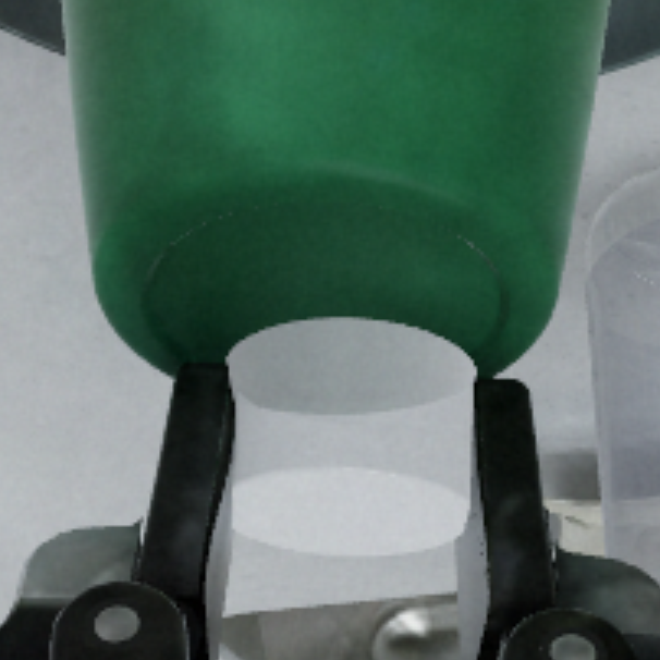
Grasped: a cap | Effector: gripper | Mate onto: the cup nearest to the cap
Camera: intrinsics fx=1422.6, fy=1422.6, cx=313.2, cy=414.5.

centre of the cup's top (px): (324, 305)
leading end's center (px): (350, 375)
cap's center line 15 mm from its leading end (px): (345, 495)
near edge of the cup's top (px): (326, 158)
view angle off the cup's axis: 57°
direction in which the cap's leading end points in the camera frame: [0.05, -0.92, 0.39]
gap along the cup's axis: 1.7 mm
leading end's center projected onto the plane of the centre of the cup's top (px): (350, 363)
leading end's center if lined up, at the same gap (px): (324, 318)
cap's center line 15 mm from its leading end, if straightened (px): (348, 490)
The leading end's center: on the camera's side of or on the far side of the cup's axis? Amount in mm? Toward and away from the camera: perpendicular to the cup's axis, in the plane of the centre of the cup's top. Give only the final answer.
far side, 12.3 mm
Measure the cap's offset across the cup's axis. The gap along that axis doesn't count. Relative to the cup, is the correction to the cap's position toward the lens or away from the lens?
Toward the lens
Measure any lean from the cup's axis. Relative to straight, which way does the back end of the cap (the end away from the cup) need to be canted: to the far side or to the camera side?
Camera side
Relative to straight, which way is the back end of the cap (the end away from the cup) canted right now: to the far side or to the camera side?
Far side
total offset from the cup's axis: 12.7 mm
